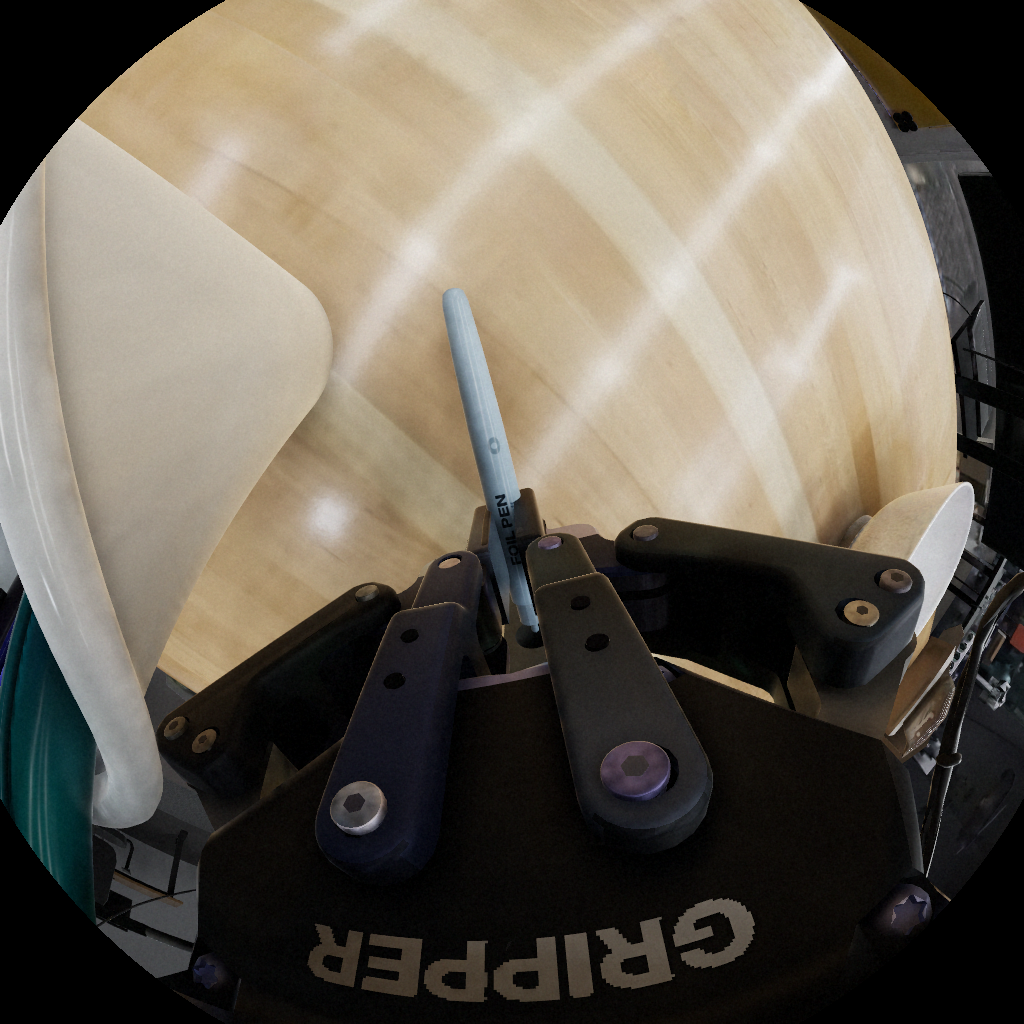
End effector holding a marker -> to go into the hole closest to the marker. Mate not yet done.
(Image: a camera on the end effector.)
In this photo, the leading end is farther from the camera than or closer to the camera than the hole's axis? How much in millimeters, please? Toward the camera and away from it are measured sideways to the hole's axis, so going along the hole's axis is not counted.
3.6 mm closer
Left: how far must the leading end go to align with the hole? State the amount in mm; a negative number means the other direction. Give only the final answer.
0.5
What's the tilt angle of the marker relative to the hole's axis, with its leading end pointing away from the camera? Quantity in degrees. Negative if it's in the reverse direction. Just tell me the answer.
-8.3
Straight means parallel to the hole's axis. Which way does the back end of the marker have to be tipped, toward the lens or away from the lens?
Toward the lens
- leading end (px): [535, 631]
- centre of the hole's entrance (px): [535, 633]
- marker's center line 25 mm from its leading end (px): [520, 569]
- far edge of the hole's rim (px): [531, 620]
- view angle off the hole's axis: 45.1°
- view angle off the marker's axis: 53.6°
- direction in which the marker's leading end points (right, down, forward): [0.22, 0.92, 0.33]
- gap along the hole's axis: 4.4 mm
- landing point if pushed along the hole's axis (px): [538, 640]
